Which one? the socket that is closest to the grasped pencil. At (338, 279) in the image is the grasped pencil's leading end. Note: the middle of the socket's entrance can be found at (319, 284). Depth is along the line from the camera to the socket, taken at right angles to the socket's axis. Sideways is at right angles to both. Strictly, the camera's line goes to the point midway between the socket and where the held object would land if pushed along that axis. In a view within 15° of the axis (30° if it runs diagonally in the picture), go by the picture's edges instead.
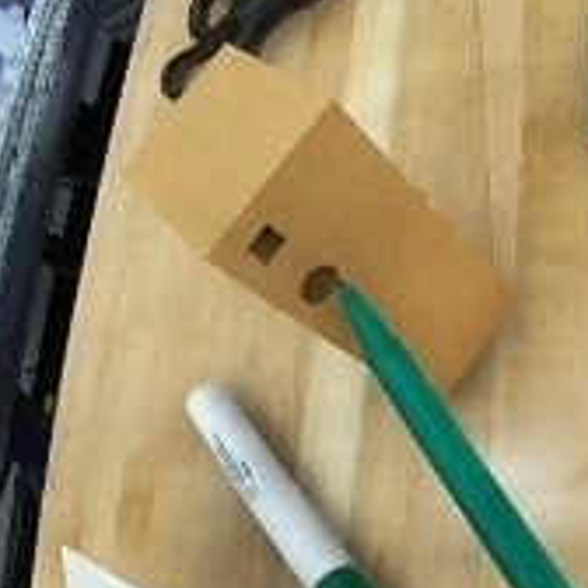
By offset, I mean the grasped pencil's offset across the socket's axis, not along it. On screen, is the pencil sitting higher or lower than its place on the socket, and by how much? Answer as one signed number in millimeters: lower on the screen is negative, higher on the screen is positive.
+3.5 mm
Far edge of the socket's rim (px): (331, 294)
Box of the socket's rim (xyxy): [300, 264, 337, 304]
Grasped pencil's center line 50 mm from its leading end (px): (453, 458)
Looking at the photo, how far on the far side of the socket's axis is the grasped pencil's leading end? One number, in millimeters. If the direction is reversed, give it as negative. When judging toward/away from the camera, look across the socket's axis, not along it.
0.7
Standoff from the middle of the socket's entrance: 2.8 mm
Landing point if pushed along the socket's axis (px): (331, 274)
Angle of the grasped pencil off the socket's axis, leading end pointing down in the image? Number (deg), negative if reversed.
-16
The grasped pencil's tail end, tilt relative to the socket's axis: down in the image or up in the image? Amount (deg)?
Down, 16°
